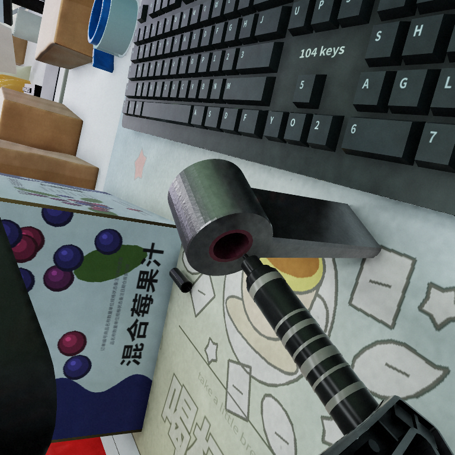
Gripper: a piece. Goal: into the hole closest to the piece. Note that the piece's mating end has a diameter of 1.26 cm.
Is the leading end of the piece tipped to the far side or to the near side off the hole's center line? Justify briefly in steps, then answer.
If it were straight, the piece would be seen about 53° from end-on
It's seen about 56° from end-on
Its back end leans 56 - 53 = 3° to the far side, so its leading end points to the near side
=> near side
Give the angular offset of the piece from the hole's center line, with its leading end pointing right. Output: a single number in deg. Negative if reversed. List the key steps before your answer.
Leading end at (243, 254)
50 mm back along its center line: (328, 373)
If it were straight, that would be at (303, 383)
The difference has a component of 27.4 px right
At about 3.54 px/mm, that's 27.4 / 3.54 = 7.7 mm
Its back end leans asin(7.7 / 50) = 9° that way, so its leading end points left
=> -9
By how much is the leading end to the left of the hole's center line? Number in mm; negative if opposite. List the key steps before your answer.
Leading end at (243, 254), hole at (231, 246)
Gap along the axis ≈ 2.7 mm
Pushed straight in, it lands at (241, 249)
Its miss has a component of 8.3 px right
Scale that way ≈ 2.78 px/mm
Offset = 8.3 / 2.78 = 3.0 mm
=> -3.0
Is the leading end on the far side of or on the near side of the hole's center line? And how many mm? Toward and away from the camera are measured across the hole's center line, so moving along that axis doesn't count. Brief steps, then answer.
Leading end at (243, 254), hole at (231, 246)
Gap along the axis ≈ 2.7 mm
Pushed straight in, it lands at (241, 249)
Its miss has a component of 6.6 px to the far side
Scale that way ≈ 1.74 px/mm
Offset = 6.6 / 1.74 = 3.8 mm
=> 3.8 mm to the far side
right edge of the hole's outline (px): (248, 238)
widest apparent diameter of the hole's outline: 37 px
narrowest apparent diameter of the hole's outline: 23 px
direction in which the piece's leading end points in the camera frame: [-0.46, -0.64, 0.62]
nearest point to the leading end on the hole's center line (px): (233, 251)
